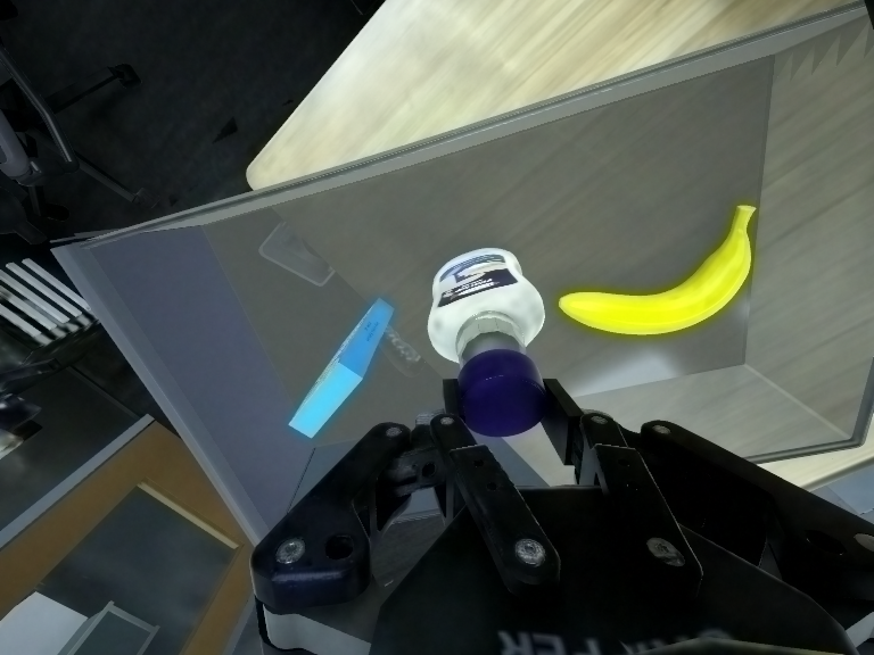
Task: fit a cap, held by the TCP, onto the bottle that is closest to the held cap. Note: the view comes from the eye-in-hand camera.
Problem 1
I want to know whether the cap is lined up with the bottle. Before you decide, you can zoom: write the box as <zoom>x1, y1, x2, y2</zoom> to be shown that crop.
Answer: <zoom>410, 300, 580, 470</zoom>
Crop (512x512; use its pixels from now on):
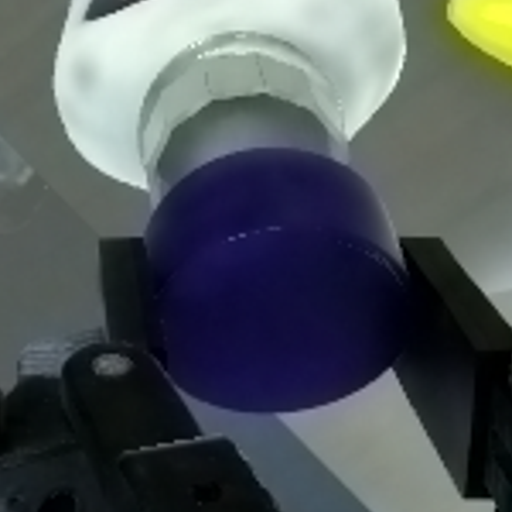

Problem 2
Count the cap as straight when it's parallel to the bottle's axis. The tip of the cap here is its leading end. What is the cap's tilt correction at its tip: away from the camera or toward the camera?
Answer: The tip needs 11° away from the camera.

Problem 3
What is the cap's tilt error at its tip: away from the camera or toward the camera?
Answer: The tip is off by 11° toward the camera.

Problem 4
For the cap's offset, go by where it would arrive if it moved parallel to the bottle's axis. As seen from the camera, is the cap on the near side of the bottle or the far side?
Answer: far

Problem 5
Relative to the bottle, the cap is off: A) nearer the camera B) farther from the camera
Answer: B
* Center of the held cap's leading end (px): (262, 245)
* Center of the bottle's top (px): (249, 179)
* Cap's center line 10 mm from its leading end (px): (272, 292)
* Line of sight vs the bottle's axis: 31°
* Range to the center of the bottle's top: 18.7 cm
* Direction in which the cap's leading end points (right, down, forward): [-0.01, -0.58, 0.81]
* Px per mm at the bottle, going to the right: 5.7
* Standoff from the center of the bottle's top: 18 mm
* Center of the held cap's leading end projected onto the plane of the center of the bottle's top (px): (250, 189)
